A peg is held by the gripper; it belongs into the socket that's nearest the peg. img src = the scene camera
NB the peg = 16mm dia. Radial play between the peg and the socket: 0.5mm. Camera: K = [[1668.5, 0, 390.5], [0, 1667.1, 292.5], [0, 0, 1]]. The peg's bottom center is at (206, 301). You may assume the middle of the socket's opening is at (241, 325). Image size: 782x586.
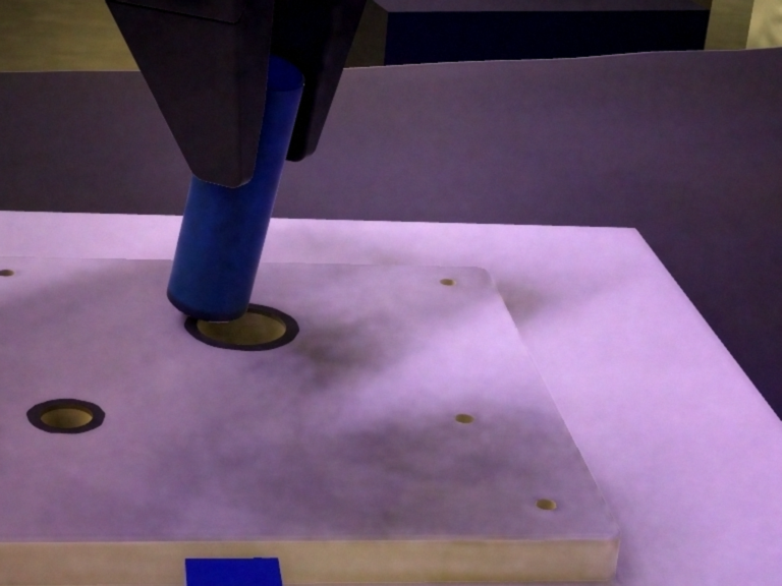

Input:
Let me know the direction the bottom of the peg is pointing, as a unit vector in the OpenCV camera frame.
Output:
[-0.25, 0.84, 0.48]
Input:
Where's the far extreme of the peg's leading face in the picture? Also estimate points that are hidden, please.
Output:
(209, 280)
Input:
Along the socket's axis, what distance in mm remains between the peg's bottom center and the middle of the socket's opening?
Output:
3 mm
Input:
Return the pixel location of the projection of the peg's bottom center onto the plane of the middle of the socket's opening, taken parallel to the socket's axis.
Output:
(206, 314)
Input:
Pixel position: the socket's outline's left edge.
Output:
(196, 323)
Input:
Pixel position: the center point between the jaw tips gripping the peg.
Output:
(254, 165)
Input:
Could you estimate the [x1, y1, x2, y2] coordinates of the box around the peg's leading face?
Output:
[166, 278, 247, 324]
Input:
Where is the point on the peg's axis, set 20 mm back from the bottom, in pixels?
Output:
(228, 212)
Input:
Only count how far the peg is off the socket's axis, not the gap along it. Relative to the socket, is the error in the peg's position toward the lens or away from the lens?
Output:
Away from the lens
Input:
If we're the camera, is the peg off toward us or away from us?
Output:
away from us
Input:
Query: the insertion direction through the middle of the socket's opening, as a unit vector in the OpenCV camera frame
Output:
[-0.08, 0.92, 0.39]
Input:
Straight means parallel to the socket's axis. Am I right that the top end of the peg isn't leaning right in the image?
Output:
No
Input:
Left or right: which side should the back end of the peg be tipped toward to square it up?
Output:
Left
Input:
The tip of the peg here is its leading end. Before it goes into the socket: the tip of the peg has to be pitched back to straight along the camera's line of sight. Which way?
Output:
Toward the lens
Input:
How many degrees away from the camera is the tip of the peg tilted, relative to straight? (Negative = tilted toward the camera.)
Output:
7°
